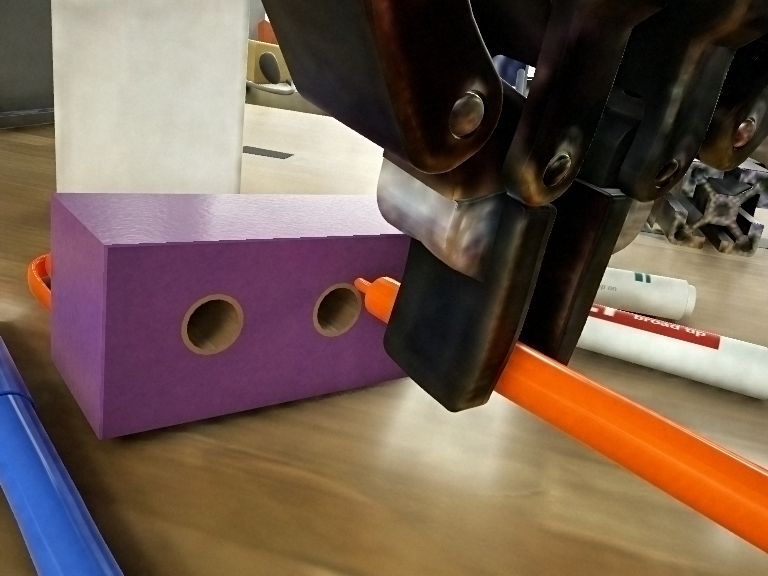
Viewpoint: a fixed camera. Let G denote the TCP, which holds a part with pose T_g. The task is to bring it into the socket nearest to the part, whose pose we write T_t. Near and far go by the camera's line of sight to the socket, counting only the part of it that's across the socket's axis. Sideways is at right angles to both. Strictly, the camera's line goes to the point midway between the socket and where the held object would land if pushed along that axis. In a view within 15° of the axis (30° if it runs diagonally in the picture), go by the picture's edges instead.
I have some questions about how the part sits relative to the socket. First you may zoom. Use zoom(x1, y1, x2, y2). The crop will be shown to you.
zoom(240, 140, 460, 360)
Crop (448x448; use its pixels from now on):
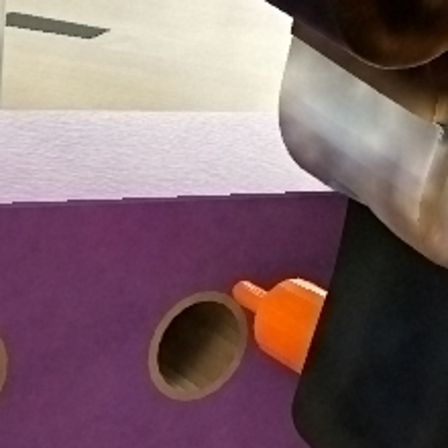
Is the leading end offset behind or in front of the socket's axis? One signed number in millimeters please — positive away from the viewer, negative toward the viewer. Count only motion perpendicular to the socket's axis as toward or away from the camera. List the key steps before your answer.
Leading end at [237, 288], socket at [199, 346]
Gap along the axis ≈ 5.1 mm
Pushed straight in, it lands at [212, 273]
Its miss has a component of 27.9 px toward the viewer
Scale that way ≈ 6.71 px/mm
Offset = 27.9 / 6.71 = 4.2 mm
So: -4.2
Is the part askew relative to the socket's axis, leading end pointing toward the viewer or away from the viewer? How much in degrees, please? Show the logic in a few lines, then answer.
Leading end at [237, 288]
10 mm back along its center line: [292, 319]
If it were straight, that would be at [292, 320]
The difference has a component of 1.0 px toward the viewer
At about 6.9 px/mm, that's 1.0 / 6.9 = 0.1 mm
Its back end leans asin(0.1 / 10) = 1° that way, so its leading end points away from the viewer
So: away, 1 deg
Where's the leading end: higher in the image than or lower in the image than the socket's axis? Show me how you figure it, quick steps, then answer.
Leading end at [237, 288], socket at [199, 346]
Gap along the axis ≈ 5.1 mm
Pushed straight in, it lands at [212, 273]
Its miss has a component of 68.5 px toward the top of the picture
Scale that way ≈ 8.85 px/mm
Offset = 68.5 / 8.85 = 7.7 mm
So: higher
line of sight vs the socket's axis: 41 deg
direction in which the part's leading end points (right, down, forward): [-0.60, -0.33, 0.73]
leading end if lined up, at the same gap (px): [224, 363]
